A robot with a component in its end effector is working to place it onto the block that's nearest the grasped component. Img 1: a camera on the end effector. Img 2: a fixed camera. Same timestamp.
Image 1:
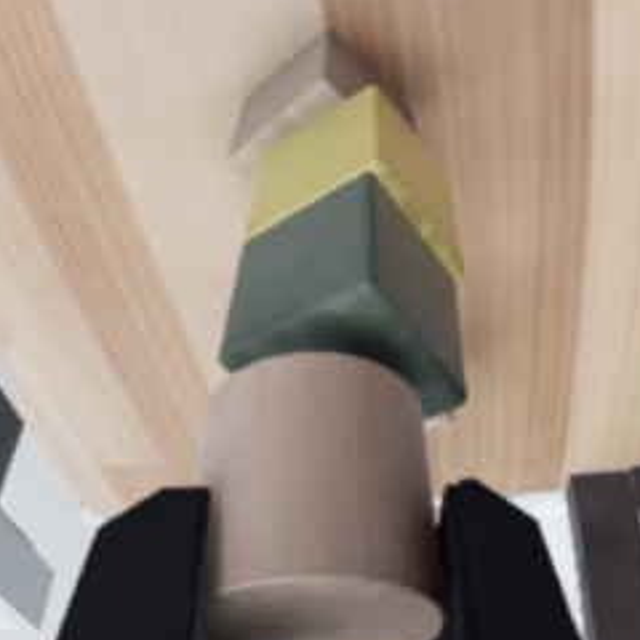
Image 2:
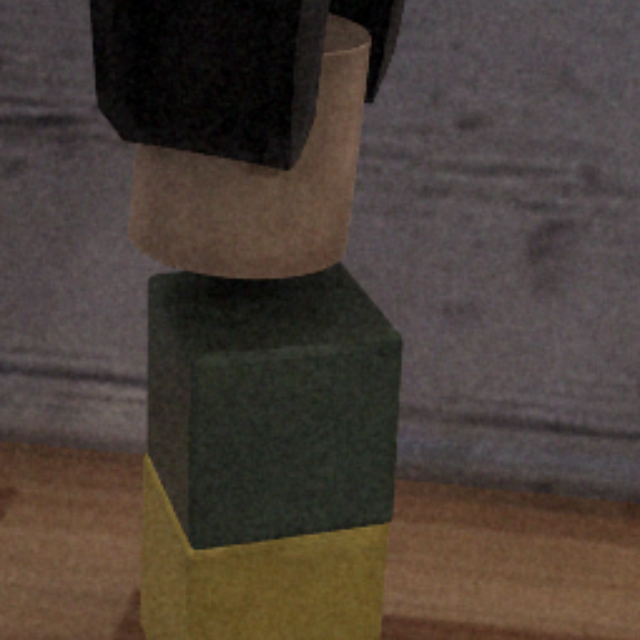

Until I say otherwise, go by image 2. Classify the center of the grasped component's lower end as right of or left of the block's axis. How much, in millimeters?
Left, 4.8 mm
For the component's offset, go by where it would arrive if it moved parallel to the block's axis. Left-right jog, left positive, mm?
-4.8 mm
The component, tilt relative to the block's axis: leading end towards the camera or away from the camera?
Towards
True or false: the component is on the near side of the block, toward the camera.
True
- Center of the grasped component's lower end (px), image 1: (312, 424)
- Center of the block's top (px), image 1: (345, 386)
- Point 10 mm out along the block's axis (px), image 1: (343, 442)
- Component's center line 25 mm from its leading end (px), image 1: (315, 603)
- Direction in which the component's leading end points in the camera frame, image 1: [0.00, -0.76, 0.65]
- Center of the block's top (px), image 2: (272, 301)
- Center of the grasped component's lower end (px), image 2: (238, 239)
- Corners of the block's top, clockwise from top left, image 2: (146, 270), (342, 254), (406, 335), (192, 356)
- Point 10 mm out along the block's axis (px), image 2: (275, 232)
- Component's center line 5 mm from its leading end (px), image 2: (241, 202)
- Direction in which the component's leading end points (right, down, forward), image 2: [-0.11, 0.96, 0.27]
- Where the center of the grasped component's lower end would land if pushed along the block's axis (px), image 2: (235, 309)
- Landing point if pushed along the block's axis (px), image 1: (316, 368)
